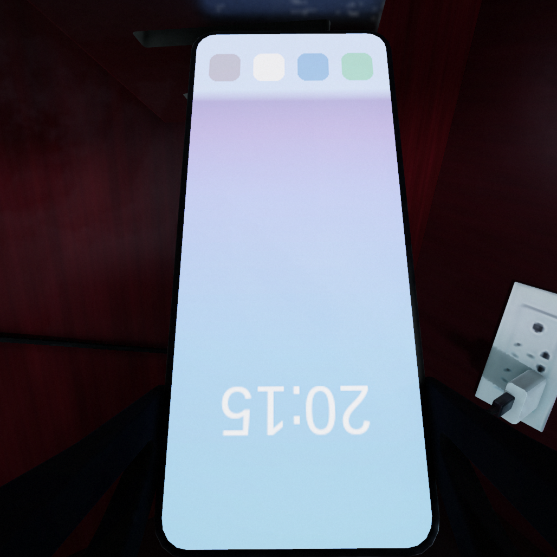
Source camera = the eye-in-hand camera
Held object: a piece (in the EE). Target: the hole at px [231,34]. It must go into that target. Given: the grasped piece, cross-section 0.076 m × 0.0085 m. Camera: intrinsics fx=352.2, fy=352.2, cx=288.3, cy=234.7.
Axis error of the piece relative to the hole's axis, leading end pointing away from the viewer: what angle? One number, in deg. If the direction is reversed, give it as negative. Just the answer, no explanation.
12

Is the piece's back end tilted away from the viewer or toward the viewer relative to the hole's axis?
Toward

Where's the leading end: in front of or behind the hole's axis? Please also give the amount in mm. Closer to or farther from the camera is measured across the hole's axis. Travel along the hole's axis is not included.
4.1 mm in front

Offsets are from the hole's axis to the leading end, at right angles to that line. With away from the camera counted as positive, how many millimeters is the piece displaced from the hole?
-4.1 mm

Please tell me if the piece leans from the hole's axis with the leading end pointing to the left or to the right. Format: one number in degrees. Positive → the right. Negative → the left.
1

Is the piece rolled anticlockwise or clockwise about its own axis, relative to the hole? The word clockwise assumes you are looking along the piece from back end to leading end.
Clockwise

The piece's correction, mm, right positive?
-23.4 mm

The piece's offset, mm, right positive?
23.4 mm

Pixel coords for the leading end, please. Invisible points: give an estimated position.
(291, 37)

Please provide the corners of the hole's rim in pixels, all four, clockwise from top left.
(130, 31), (330, 18), (329, 36), (144, 47)

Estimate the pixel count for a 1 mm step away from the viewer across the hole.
1.6

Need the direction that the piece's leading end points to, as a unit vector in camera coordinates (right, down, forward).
[-0.01, -0.96, 0.26]

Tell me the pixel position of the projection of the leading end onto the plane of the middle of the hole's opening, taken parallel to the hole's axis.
(290, 29)

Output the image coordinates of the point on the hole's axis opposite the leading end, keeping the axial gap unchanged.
(231, 41)
